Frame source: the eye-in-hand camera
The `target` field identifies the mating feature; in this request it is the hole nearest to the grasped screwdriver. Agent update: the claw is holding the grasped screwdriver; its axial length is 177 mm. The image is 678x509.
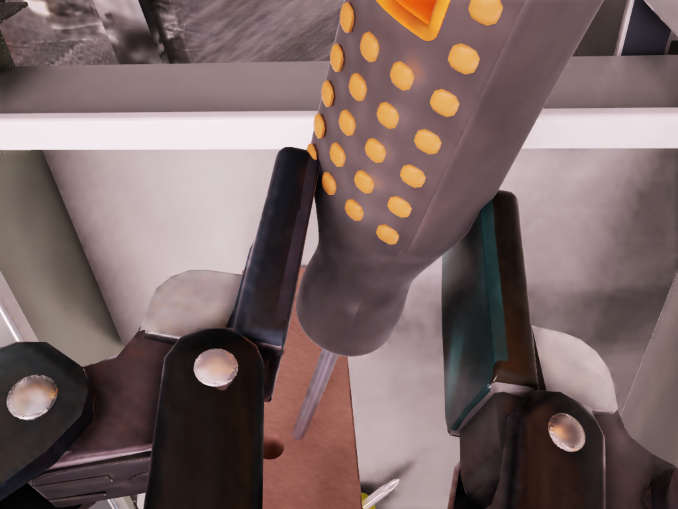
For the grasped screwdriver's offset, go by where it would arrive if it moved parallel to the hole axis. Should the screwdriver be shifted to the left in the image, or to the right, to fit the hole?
It should be shifted to the left.
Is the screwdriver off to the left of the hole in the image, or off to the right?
It's off to the right.
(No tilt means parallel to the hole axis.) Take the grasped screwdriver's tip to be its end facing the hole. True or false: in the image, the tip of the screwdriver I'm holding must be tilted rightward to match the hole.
True
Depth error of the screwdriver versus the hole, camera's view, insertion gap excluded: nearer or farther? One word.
nearer
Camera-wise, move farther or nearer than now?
Farther
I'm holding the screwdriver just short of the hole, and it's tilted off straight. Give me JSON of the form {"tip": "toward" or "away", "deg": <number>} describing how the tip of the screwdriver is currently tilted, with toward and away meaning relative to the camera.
{"tip": "away", "deg": 13}
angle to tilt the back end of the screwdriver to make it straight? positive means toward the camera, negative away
-13°
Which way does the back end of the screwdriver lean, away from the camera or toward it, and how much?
Toward the camera, 13 degrees.
